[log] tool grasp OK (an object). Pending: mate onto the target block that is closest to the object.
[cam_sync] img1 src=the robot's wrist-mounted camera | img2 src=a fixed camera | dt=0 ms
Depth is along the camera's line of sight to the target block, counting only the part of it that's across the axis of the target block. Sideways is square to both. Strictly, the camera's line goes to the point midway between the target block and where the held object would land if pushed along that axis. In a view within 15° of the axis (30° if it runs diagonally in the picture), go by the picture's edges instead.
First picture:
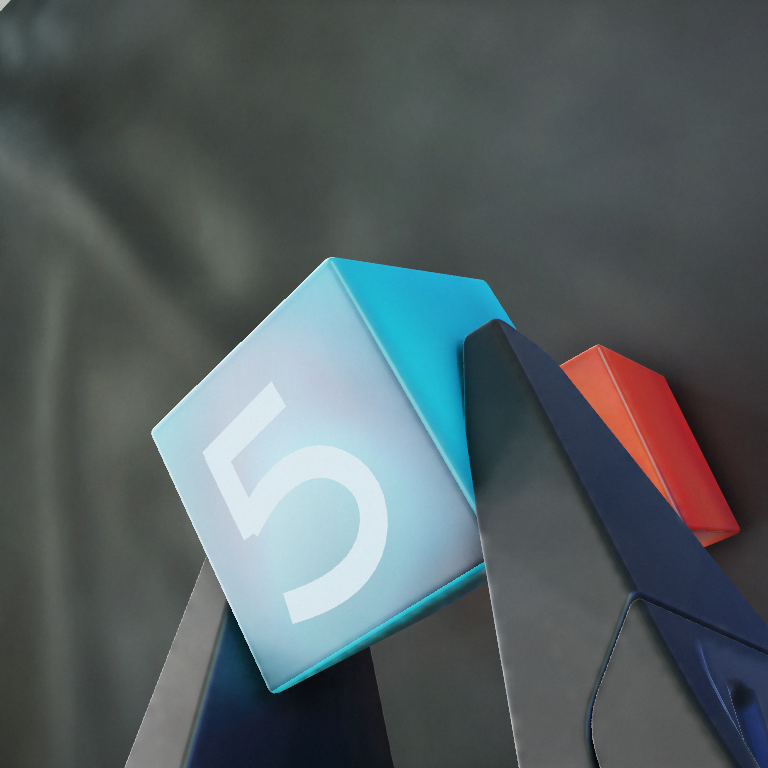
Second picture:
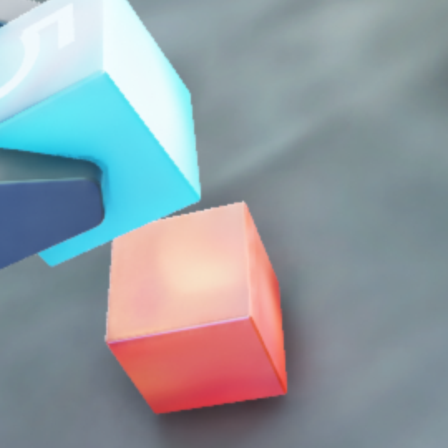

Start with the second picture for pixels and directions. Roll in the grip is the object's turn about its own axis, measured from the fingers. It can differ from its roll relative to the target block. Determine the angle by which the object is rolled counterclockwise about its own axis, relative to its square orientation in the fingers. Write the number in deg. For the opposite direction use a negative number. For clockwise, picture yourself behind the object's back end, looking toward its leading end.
8

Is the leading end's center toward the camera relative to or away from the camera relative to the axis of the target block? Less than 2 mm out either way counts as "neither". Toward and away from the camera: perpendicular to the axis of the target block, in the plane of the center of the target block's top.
neither

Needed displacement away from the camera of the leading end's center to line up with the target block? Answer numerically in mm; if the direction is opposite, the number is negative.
1.5

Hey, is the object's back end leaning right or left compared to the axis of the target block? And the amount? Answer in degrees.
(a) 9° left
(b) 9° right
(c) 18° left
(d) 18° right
a

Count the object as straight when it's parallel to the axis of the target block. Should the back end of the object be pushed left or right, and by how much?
Right, 9°

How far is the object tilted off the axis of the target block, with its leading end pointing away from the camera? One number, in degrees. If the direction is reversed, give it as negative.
-7

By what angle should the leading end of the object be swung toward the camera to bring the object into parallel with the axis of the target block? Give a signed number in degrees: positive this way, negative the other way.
-7

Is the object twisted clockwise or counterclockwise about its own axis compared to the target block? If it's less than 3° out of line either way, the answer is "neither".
Counterclockwise

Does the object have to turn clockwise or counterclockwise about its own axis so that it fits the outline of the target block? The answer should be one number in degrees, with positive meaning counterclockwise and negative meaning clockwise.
-5

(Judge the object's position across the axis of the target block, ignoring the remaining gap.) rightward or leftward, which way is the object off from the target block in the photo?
leftward

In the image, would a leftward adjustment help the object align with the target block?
No

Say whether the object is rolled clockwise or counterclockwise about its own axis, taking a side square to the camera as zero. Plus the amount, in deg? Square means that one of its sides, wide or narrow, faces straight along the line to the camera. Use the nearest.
Clockwise, 24°
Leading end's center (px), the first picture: (457, 451)
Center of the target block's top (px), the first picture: (552, 474)
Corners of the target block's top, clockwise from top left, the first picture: (441, 430), (599, 340), (688, 529), (505, 606)
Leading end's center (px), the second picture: (123, 178)
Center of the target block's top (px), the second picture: (176, 269)
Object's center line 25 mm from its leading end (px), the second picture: (42, 79)
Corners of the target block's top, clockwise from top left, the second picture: (111, 227), (245, 198), (252, 317), (103, 343)
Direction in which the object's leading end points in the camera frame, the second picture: [0.51, 0.61, 0.61]
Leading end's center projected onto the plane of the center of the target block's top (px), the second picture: (175, 275)
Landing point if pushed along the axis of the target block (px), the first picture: (562, 470)
